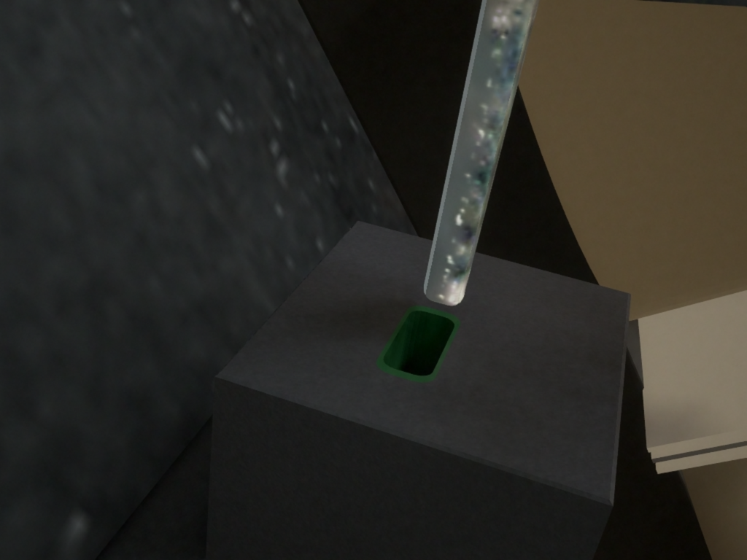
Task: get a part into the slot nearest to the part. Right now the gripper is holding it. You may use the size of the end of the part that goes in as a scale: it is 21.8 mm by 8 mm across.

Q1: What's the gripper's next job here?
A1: Tilt the part's tail end 14.4 degrees further from the camera, pivoting on its leading end. Roll it 6.2 degrees clockwise, as seen from its tail end. Shift the part 3 mm to the left and 8 mm nearer to the camera. Then push it straight in.
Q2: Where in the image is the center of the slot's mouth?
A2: (420, 341)
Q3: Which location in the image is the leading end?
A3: (449, 273)
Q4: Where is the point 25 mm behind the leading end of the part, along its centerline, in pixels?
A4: (472, 174)
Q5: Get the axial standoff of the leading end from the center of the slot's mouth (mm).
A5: 12
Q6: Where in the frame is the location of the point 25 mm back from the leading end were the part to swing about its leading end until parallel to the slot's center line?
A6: (473, 158)
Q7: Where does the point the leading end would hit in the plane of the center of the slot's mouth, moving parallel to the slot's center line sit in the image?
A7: (438, 323)
